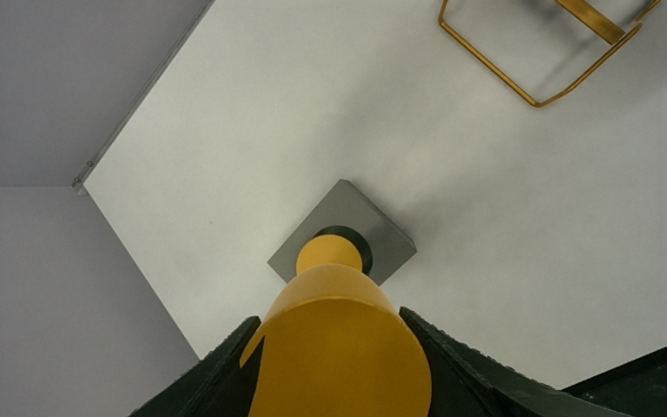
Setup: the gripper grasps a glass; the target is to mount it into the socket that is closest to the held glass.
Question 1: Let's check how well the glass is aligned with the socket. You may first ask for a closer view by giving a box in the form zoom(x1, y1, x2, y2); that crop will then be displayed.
zoom(40, 77, 380, 417)
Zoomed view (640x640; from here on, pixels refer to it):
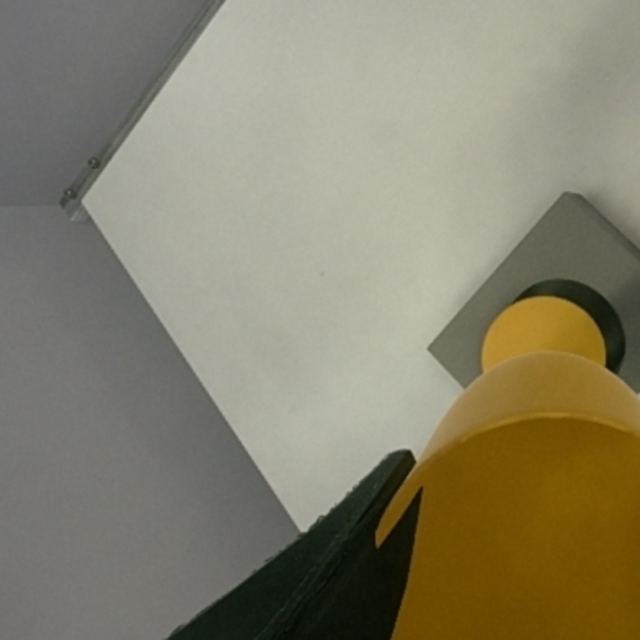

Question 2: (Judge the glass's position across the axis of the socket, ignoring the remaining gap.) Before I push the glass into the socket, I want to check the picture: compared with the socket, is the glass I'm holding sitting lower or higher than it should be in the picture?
lower

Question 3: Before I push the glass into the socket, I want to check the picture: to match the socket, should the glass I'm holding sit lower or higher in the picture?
higher

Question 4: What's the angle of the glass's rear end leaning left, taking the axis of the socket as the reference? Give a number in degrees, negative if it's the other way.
-17

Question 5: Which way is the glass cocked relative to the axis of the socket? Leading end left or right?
Left

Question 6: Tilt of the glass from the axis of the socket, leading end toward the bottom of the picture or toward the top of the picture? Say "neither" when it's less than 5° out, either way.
neither

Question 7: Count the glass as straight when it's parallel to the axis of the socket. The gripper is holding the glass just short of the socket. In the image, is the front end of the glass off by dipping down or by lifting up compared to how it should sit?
down
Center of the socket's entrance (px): (561, 341)
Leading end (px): (543, 357)
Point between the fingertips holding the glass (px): (542, 433)
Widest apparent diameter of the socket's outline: 128 px
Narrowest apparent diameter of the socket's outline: 117 px
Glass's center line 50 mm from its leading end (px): (545, 389)
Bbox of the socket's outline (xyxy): [502, 278, 625, 402]
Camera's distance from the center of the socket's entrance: 27.6 cm
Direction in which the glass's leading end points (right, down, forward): [-0.03, -0.06, 1.00]

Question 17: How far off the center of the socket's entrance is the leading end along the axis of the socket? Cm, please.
Unclear from this far: roughly 0.00 to 1.80 cm. A closer look would settle it.
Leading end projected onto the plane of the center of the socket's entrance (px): (550, 349)
